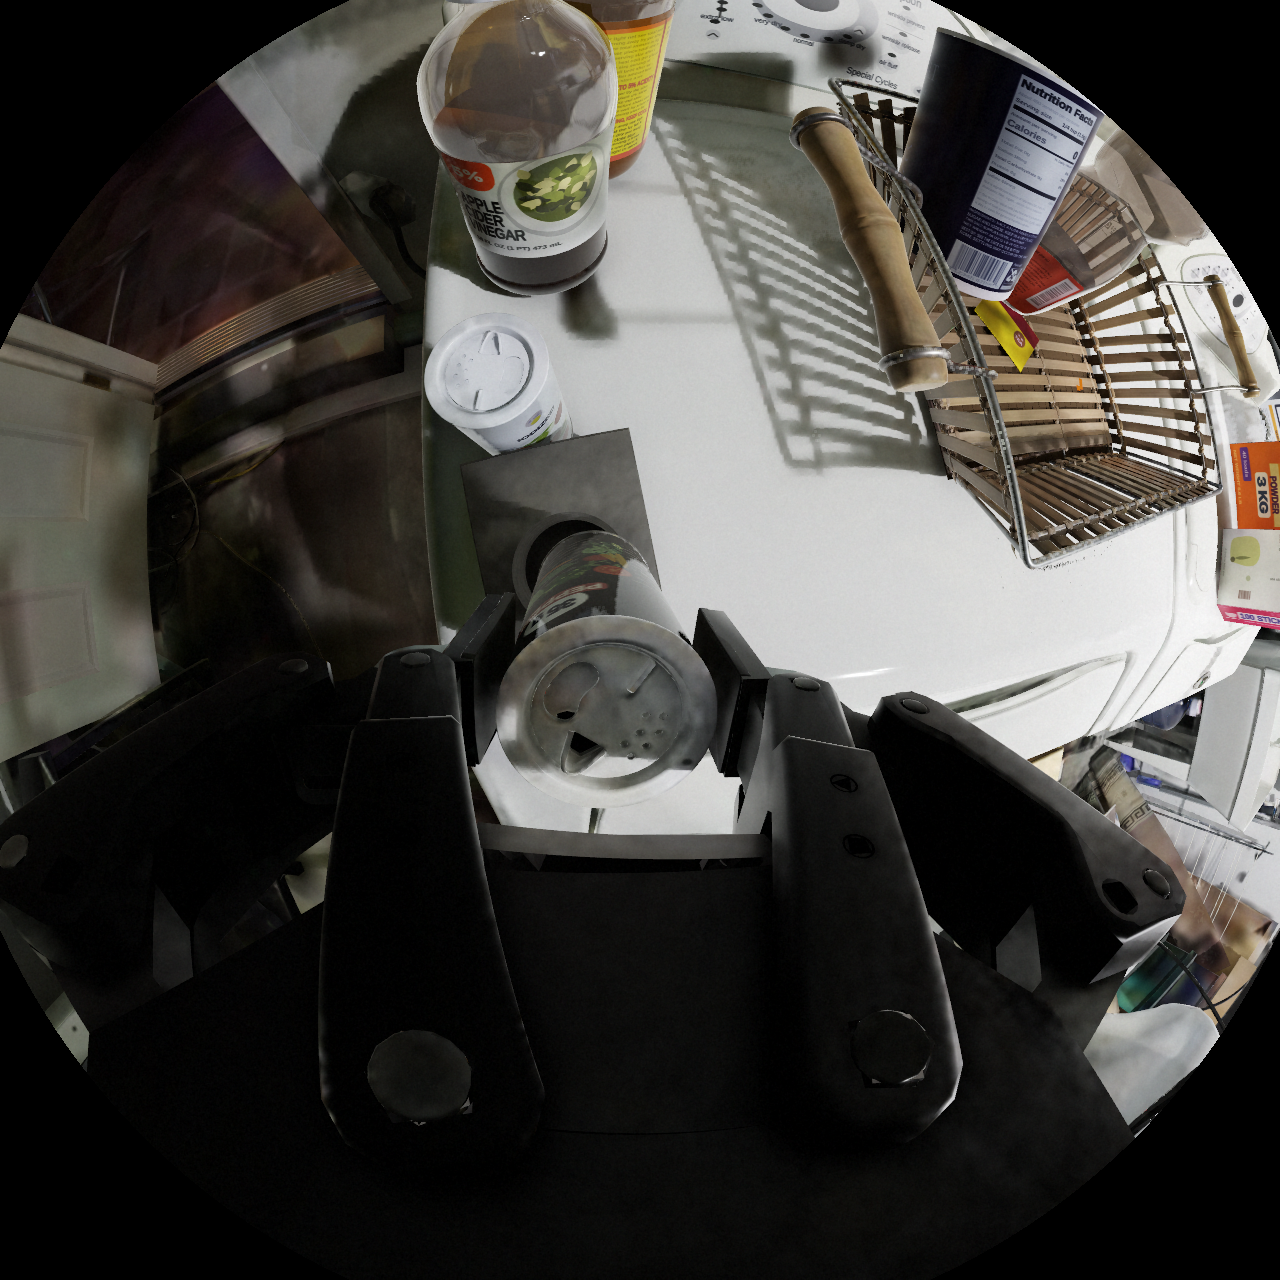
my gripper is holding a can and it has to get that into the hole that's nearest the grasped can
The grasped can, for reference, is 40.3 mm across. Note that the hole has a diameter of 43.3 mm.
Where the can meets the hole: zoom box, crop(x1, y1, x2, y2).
crop(430, 460, 780, 810)
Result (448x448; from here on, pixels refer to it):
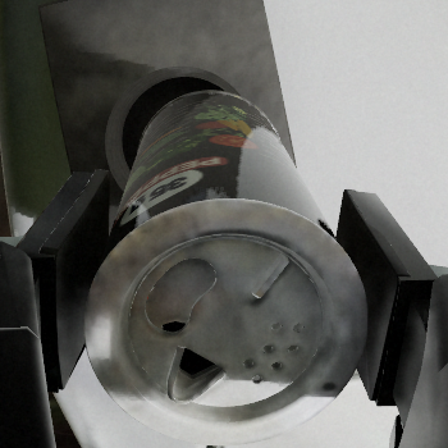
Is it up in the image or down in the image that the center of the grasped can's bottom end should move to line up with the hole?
Up
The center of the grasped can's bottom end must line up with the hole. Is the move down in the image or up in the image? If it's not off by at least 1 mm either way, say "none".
Up
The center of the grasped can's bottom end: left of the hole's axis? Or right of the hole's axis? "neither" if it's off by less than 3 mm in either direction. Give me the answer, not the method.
Right
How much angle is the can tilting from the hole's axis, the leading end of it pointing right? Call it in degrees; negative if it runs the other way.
-1
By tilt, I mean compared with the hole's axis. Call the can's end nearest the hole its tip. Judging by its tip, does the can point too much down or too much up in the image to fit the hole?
up
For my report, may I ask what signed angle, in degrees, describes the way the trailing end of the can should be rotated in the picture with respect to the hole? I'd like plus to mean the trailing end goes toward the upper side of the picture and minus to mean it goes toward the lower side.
+12°
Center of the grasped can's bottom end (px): [210, 162]
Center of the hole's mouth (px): [180, 142]
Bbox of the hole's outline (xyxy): [105, 66, 255, 217]
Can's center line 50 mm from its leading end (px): [216, 228]
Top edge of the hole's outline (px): [179, 66]
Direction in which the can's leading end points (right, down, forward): [-0.11, -0.37, 0.92]
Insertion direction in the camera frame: [-0.10, -0.16, 0.98]
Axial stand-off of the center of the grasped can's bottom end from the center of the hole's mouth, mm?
Hard to tell from nearly end-on: probably 0 to 16 mm. A look from the side would help.
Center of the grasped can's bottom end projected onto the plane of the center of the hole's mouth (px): [209, 160]
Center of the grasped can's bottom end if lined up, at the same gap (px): [179, 142]
